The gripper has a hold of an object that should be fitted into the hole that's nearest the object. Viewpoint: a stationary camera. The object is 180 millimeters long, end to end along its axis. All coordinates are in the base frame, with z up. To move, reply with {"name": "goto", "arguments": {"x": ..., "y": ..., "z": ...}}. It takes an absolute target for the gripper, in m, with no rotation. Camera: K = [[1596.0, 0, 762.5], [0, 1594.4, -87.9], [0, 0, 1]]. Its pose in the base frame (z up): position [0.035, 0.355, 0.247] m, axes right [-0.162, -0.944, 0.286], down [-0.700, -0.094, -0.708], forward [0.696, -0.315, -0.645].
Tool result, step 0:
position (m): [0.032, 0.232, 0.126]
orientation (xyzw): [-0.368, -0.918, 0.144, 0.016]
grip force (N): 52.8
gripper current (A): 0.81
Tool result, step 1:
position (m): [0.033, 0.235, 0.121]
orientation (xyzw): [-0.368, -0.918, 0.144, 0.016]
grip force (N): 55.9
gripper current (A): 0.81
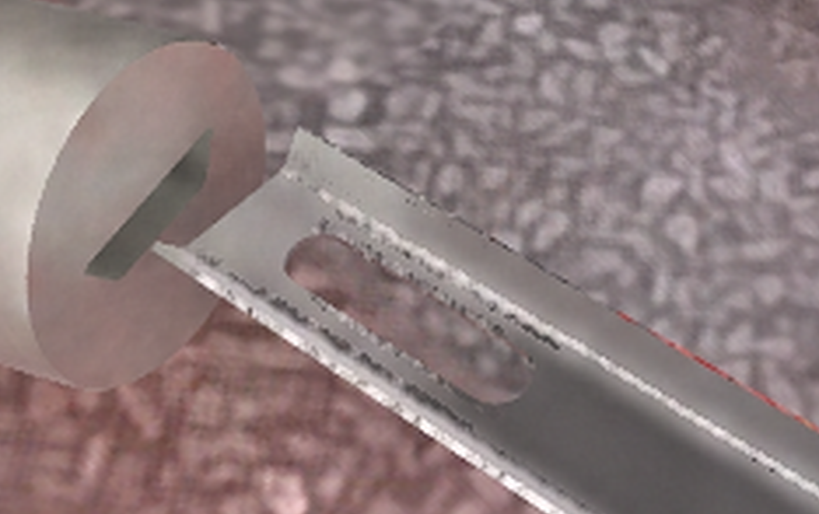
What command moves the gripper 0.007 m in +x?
{"name": "goto", "arguments": {"x": 0.040, "y": 0.235, "z": 0.121}}
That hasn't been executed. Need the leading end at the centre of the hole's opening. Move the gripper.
{"name": "goto", "arguments": {"x": 0.032, "y": 0.243, "z": 0.119}}
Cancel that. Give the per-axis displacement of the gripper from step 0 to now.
[0.001, 0.003, -0.005]
